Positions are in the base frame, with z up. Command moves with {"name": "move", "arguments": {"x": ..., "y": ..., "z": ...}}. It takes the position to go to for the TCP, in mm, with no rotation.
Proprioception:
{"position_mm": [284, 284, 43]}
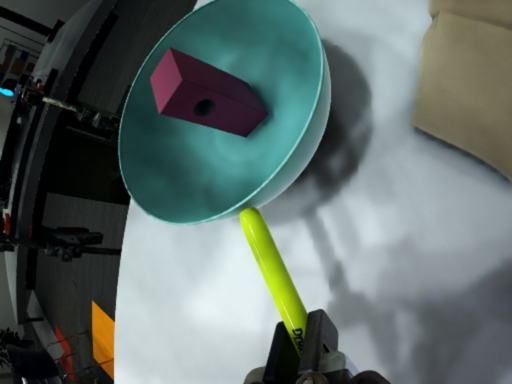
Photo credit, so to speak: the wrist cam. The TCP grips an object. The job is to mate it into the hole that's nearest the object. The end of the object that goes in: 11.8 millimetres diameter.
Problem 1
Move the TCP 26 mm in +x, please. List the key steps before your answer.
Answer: Now at [284, 284, 43]
Move by [26, 0, 0]
x: 284 + 26 = 310
y: 284 + 0 = 284
z: 43 + 0 = 43
Final answer: {"name": "move", "arguments": {"x": 310, "y": 284, "z": 43}}
